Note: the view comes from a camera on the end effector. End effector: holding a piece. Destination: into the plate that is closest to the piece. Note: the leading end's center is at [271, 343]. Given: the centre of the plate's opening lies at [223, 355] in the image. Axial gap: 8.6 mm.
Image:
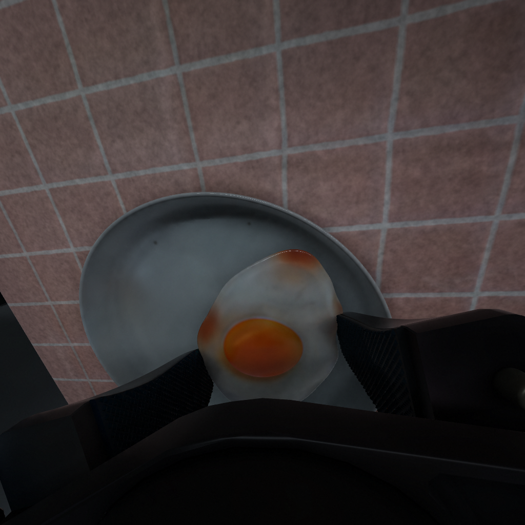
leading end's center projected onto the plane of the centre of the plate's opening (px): [273, 332]
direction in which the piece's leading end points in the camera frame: [-0.05, -0.38, 0.92]
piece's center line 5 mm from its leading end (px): [272, 350]
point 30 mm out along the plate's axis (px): [203, 402]

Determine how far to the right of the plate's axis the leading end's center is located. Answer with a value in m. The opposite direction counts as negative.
0.0222

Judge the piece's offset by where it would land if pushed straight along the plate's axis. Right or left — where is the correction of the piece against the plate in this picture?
Left

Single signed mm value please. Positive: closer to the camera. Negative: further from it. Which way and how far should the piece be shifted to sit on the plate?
-27.6

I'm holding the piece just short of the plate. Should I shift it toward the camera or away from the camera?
I should shift it away from the camera.
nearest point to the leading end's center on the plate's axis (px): [218, 366]

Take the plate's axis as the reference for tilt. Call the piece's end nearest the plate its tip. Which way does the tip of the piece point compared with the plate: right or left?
Left

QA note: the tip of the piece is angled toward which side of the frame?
Left
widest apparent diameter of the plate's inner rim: 321 px
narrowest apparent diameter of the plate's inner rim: 241 px

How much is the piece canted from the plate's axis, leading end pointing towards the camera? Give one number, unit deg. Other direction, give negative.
-5

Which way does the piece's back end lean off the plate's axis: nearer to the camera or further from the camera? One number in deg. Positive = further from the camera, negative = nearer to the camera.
-5
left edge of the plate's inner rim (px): [82, 305]
